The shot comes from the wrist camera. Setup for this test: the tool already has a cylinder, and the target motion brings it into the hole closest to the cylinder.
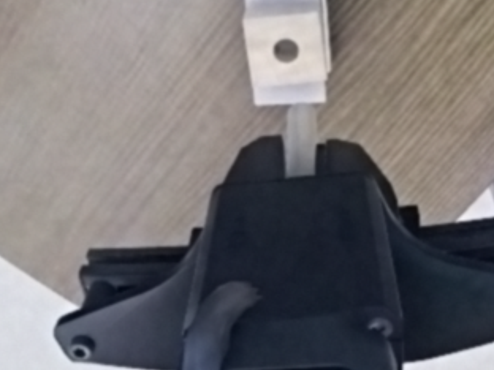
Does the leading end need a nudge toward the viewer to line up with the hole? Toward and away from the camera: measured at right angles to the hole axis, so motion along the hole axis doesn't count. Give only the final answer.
no
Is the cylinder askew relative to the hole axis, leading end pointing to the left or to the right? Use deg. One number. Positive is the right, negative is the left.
-2.1
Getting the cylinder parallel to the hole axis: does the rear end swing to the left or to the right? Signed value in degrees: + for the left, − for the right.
+2.1
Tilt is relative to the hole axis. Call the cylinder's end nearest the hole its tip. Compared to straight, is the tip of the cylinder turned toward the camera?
Yes
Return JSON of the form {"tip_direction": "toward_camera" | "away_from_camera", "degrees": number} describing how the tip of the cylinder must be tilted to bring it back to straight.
{"tip_direction": "away_from_camera", "degrees": 7.0}
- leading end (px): (301, 114)
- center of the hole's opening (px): (286, 51)
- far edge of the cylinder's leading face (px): (300, 125)
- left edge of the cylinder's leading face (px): (287, 113)
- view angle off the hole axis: 20.8°
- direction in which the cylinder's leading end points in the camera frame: [0.06, -0.41, 0.91]
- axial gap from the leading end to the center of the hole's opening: 60.4 mm
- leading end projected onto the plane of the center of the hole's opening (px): (302, 46)
